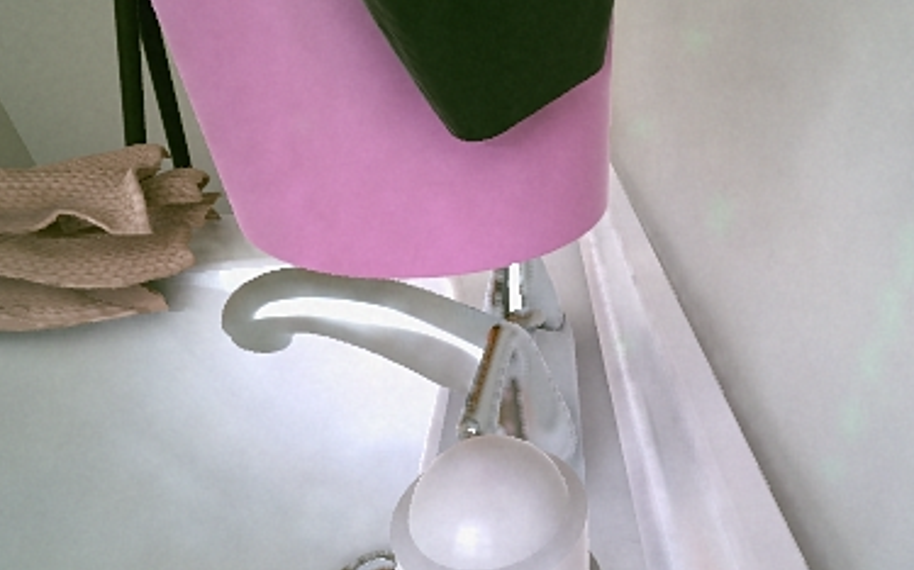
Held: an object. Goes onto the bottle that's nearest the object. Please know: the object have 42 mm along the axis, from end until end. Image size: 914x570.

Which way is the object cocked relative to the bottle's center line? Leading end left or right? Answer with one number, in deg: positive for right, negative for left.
0

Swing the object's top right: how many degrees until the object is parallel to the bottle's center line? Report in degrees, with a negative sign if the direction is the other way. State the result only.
0

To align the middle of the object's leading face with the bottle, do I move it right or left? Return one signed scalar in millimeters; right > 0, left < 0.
0

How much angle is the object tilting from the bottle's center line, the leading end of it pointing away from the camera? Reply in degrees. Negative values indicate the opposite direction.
4
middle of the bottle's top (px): (483, 456)
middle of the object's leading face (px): (437, 196)
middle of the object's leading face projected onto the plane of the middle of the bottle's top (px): (481, 456)
